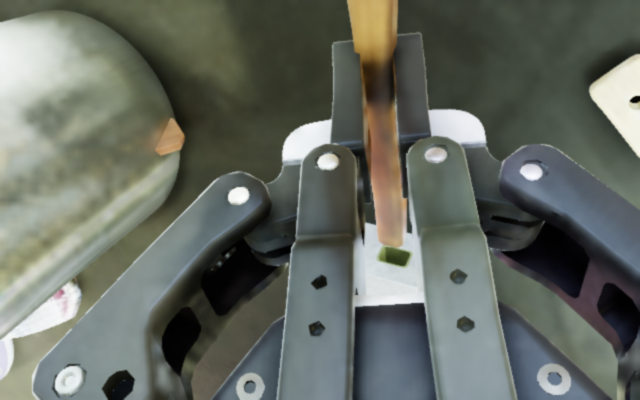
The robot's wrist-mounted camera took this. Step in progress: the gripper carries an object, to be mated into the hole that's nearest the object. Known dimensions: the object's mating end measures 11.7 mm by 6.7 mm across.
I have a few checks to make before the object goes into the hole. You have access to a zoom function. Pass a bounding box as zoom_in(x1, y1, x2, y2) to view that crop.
zoom_in(300, 150, 430, 280)
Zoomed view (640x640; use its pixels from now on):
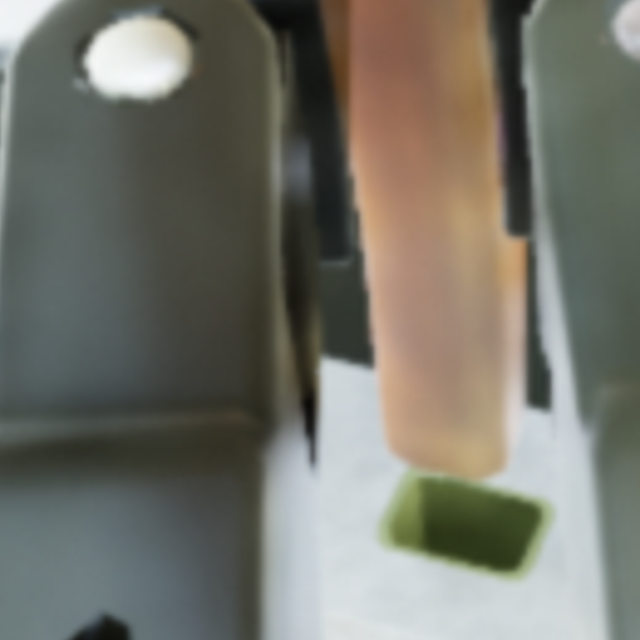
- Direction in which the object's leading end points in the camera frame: [0.13, 0.43, 0.90]
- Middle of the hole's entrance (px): (465, 523)
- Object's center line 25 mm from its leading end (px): (446, 334)
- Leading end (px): (455, 447)
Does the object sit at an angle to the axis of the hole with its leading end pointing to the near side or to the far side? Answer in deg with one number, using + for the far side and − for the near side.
12
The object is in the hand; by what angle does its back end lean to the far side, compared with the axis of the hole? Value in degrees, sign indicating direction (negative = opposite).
-12
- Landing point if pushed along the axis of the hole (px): (461, 521)
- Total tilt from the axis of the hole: 12°
